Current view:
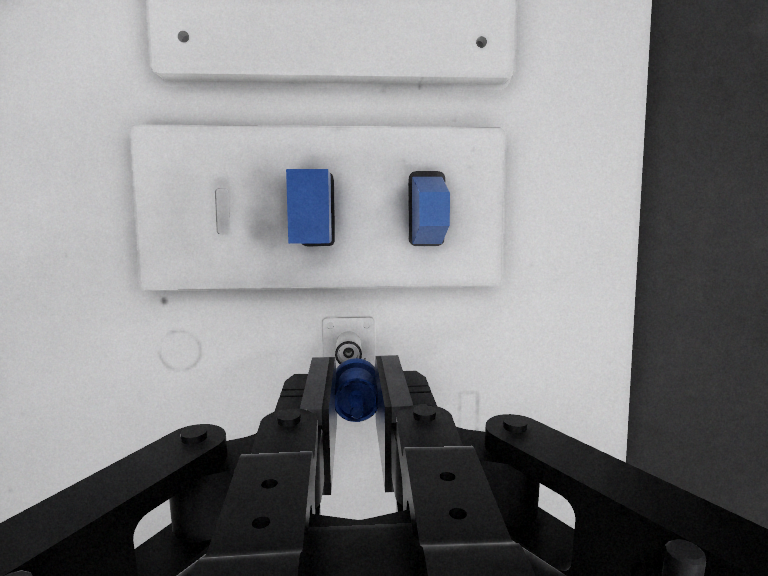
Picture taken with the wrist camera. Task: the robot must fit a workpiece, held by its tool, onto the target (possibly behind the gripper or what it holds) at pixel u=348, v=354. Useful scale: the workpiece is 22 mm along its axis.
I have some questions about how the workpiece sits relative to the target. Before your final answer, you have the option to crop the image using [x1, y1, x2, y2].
[260, 280, 390, 410]
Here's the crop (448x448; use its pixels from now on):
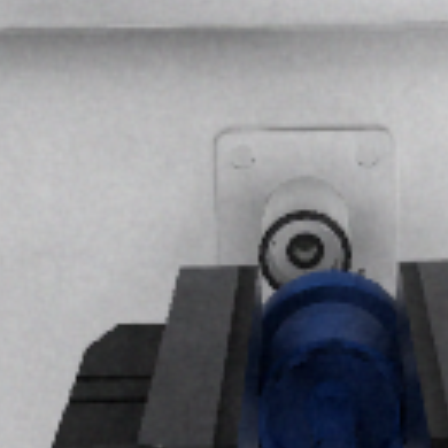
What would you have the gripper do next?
Swing the workpiece's back end 6° toward the camera, pivoting on its leading end. Shift the workpiece 2 mm left and 7 mm toward the camera. Then push it straight on.
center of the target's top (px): [305, 257]
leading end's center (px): [330, 343]
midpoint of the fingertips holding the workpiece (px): [331, 403]
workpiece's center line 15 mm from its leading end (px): [331, 416]
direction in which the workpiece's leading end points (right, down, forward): [-0.06, -0.22, 0.97]
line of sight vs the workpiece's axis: 23°
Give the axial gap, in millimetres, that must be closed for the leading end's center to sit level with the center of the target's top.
Can't tell exactly when looking along the axis: probably 0 to 13 mm. A look from the side would settle it.
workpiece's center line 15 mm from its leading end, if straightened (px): [332, 398]
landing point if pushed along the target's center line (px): [330, 332]
